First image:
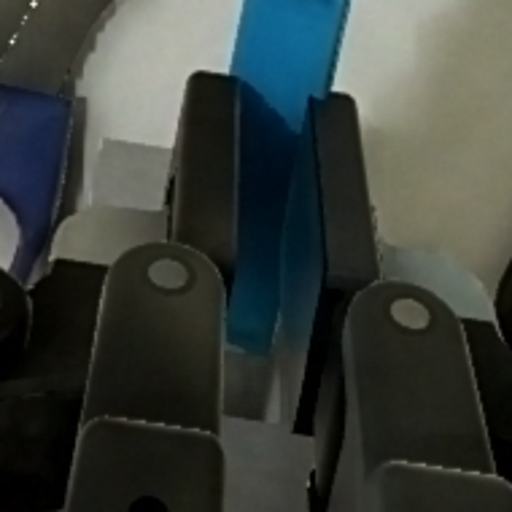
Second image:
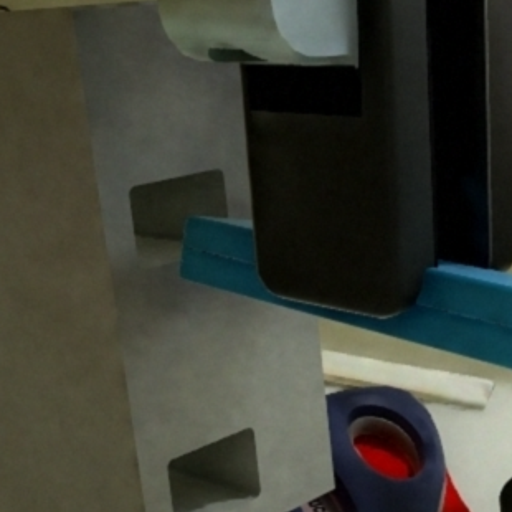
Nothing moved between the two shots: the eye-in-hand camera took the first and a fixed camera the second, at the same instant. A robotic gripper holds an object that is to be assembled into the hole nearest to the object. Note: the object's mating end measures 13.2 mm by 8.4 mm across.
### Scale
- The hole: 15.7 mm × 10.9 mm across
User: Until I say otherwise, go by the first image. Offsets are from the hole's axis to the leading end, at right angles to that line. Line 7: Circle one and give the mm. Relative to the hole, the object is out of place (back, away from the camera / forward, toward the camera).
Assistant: Back, away from the camera, 3.5 mm
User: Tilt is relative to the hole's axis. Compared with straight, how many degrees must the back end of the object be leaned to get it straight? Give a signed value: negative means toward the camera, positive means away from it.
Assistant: -4°
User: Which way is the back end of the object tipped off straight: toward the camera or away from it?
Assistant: The back end is tipped away from the camera.
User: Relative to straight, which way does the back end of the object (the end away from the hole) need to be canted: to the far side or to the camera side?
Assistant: Camera side
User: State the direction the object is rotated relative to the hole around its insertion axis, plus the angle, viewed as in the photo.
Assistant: clockwise, 14°
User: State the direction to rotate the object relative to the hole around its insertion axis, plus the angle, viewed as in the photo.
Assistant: counterclockwise, 14°
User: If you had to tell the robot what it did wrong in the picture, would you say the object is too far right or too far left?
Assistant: I'd say it's too far left.
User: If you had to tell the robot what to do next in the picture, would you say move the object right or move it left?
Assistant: I'd say move it right.
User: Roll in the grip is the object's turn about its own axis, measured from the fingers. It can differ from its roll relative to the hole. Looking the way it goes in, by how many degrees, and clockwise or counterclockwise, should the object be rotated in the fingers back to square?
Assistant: It should be rotated 14° counterclockwise back to square.
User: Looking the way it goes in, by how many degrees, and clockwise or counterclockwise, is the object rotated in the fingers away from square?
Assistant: It's rotated 14° clockwise away from square.
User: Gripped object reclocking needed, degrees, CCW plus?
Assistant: +14°
